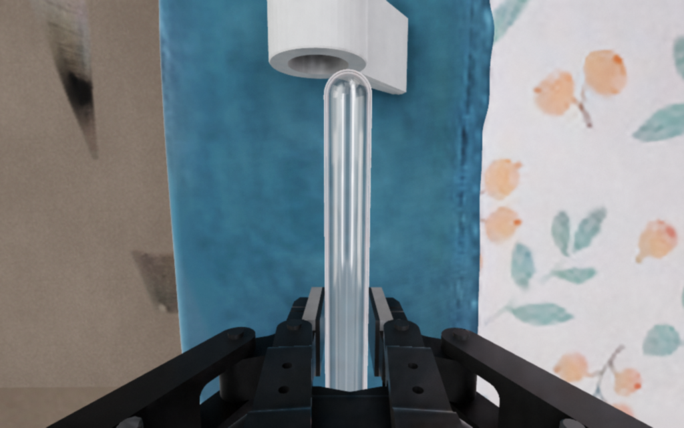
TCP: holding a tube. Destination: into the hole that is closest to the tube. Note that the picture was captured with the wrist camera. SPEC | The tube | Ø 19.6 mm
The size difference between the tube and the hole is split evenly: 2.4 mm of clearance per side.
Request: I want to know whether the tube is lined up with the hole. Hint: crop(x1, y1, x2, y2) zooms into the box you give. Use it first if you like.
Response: crop(180, 0, 470, 290)
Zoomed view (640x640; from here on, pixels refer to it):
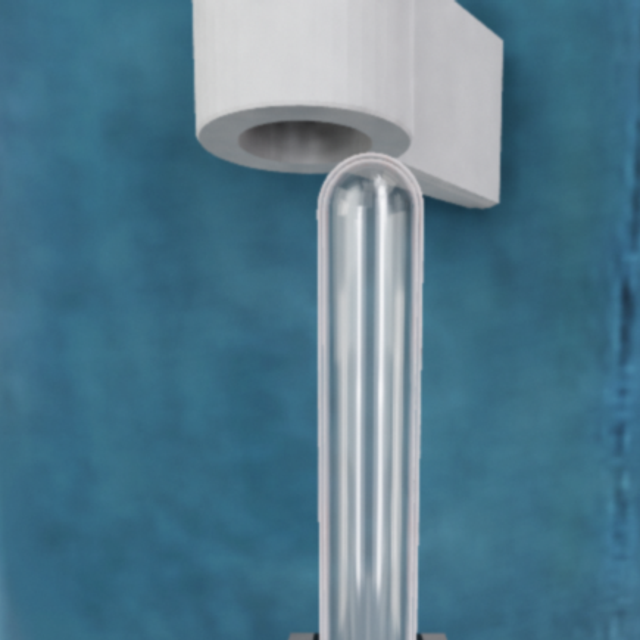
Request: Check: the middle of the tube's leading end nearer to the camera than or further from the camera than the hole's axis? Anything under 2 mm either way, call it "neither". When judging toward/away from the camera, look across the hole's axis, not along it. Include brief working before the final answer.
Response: Leading end at [370, 154], hole at [305, 144]
Gap along the axis ≈ 1.4 mm
Pushed straight in, it lands at [370, 146]
Its miss has a component of 2.0 px further from the camera
Scale that way ≈ 1.75 px/mm
Offset = 2.0 / 1.75 = 1.1 mm
Answer: neither
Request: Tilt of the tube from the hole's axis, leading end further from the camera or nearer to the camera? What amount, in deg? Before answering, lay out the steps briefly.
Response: If it were straight, the tube would be seen about 74° from end-on
It's seen about 75° from end-on
Its back end leans 75 - 74 = 1° further from the camera, so its leading end points nearer to the camera
Answer: Nearer, 1°
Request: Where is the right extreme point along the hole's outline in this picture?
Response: [372, 144]
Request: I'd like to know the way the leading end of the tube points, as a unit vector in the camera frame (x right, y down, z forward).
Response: [0.00, -0.99, -0.16]
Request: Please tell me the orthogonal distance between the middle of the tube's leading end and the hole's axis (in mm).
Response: 12.0 mm
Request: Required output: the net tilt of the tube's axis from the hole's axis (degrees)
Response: 2°
